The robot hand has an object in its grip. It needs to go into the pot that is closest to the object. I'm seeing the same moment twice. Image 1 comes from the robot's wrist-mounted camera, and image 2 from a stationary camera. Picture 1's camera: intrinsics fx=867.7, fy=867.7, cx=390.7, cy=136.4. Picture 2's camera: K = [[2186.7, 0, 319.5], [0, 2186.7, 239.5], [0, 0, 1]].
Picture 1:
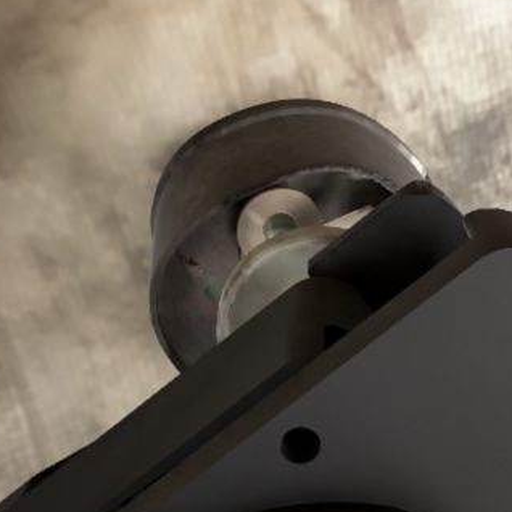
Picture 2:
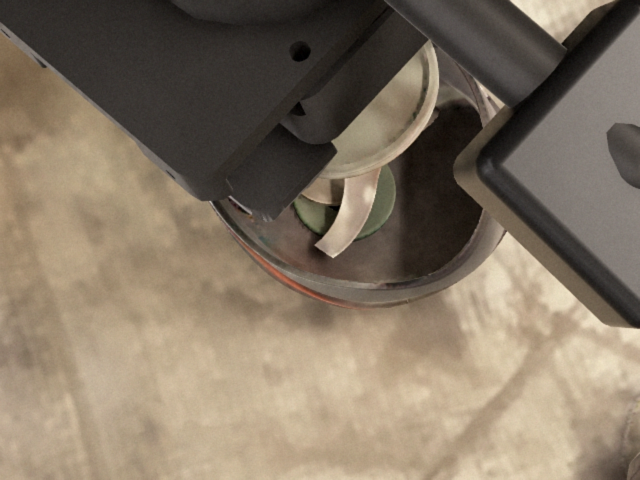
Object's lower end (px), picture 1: [318, 316]
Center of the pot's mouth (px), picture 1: [307, 307]
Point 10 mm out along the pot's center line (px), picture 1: [315, 328]
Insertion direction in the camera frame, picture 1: [-0.28, -0.31, 0.91]
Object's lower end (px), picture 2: [342, 87]
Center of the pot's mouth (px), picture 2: [348, 150]
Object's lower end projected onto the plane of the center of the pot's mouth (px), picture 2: [337, 115]
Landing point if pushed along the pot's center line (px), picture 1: [301, 275]
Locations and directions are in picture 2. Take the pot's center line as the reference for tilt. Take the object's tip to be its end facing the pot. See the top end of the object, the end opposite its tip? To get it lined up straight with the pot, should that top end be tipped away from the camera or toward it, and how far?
Away from the camera, 3 degrees.
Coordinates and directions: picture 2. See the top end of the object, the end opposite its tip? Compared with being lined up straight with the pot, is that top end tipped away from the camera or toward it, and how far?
Toward the camera, 3 degrees.
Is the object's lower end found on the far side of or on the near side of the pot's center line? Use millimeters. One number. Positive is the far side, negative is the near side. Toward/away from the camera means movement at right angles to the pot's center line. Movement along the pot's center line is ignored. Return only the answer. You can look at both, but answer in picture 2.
8
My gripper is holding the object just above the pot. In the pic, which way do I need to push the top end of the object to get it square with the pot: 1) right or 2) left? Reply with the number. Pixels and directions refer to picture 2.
1
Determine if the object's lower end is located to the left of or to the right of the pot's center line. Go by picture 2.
Left
